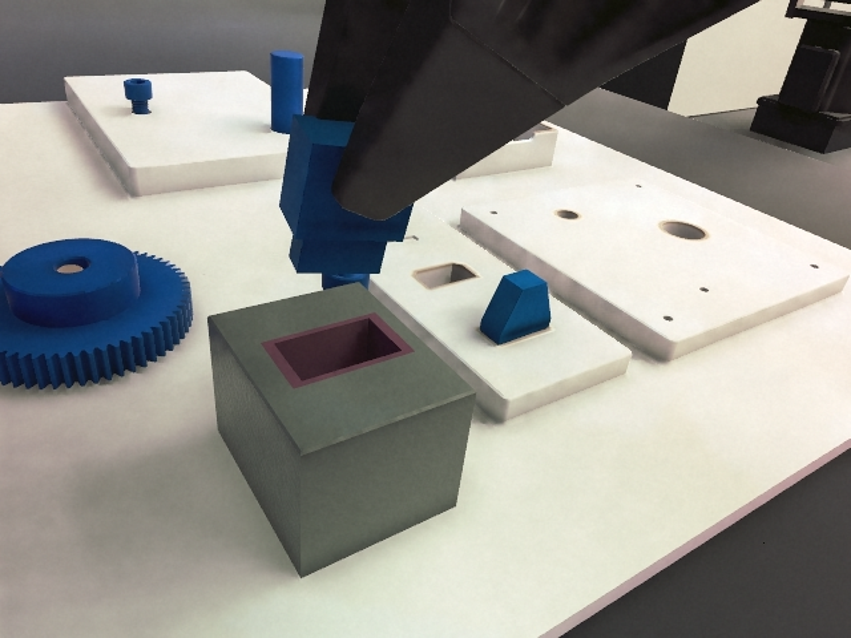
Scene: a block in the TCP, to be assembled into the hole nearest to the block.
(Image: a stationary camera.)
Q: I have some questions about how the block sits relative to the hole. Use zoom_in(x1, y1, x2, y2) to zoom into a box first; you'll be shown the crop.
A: zoom_in(110, 110, 420, 420)
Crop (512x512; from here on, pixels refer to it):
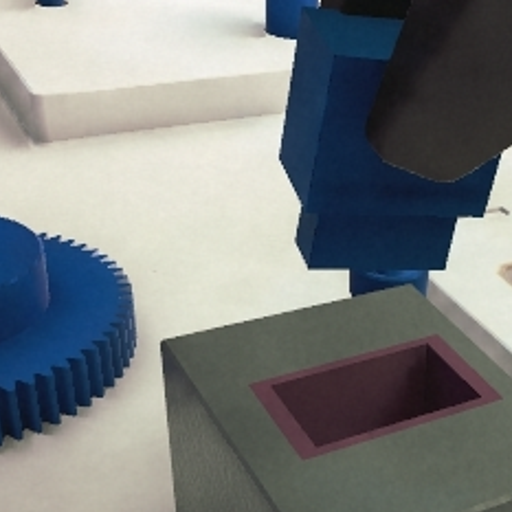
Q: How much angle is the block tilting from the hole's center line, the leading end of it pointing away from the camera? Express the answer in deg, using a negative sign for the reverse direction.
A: 3
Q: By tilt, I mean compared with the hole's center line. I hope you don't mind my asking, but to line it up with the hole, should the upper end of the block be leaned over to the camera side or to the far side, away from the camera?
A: Far side
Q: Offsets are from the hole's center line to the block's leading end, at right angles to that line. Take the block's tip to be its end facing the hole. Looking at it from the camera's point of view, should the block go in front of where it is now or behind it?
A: behind
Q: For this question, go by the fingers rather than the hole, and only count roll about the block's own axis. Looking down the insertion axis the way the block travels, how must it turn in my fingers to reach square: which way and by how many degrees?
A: Counterclockwise, 6 degrees
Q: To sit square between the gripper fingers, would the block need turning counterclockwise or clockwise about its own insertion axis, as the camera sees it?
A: Counterclockwise
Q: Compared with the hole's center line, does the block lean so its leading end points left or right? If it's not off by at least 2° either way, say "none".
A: Left
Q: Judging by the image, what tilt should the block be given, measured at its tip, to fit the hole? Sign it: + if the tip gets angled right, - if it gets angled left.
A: 10°
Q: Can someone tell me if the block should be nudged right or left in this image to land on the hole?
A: It should be nudged right.
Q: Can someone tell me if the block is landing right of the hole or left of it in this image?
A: It's landing left of it.
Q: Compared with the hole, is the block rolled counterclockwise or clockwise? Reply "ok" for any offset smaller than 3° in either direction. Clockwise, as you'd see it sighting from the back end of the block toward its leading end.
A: Clockwise
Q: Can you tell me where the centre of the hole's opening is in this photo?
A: (376, 391)
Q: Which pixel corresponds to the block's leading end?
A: (368, 251)
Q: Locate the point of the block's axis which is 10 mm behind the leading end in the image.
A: (385, 175)
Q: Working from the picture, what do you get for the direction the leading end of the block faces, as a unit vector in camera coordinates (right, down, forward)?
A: [-0.27, 0.80, 0.54]
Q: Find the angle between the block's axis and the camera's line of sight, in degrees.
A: 60°
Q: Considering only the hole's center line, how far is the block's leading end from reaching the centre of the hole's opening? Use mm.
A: 20.6 mm
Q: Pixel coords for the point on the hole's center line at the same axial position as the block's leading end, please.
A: (381, 247)
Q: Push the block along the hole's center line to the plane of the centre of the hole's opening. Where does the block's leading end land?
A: (364, 396)
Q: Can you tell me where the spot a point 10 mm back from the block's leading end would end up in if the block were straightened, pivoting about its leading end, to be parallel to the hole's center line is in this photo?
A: (370, 171)
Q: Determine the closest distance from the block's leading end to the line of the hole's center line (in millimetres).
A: 1.9 mm
